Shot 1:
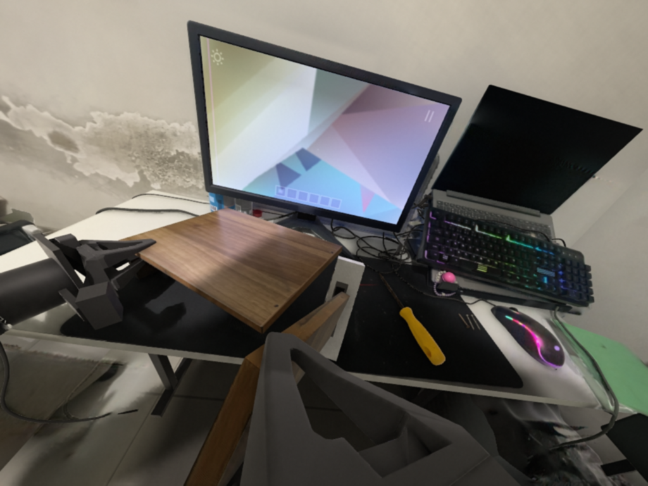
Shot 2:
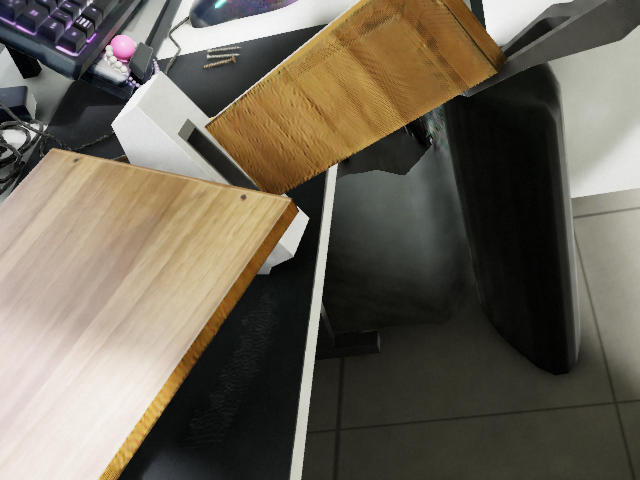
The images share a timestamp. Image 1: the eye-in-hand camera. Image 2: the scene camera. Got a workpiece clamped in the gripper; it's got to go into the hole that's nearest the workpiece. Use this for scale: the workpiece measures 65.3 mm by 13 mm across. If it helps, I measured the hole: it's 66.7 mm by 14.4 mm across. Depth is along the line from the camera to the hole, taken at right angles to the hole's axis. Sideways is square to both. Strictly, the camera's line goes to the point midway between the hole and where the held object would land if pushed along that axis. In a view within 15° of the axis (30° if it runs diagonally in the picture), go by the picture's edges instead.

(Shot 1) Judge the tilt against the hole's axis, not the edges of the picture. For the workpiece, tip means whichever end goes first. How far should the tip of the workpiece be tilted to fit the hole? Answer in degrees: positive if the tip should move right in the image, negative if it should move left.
-10.9°

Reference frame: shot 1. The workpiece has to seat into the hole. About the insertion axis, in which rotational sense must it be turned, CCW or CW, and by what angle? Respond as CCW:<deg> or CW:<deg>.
CCW:9.3

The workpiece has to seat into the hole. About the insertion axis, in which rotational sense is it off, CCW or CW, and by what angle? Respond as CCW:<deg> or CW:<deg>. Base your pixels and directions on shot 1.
CW:9.3

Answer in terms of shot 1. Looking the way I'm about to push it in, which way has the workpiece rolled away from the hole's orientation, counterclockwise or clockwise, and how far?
Clockwise, 9.3°.

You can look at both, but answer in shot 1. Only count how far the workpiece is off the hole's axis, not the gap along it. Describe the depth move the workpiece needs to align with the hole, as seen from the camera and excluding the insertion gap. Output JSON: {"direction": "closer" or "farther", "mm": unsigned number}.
{"direction": "closer", "mm": 1.4}

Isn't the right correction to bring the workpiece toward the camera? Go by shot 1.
Yes

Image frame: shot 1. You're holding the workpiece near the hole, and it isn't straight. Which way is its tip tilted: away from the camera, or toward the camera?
away

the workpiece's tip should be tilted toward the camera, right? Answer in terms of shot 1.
yes

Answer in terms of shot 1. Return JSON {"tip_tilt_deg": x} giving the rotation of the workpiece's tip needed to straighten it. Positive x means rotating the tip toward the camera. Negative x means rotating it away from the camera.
{"tip_tilt_deg": 8.7}

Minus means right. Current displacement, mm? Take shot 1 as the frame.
-2.0 mm
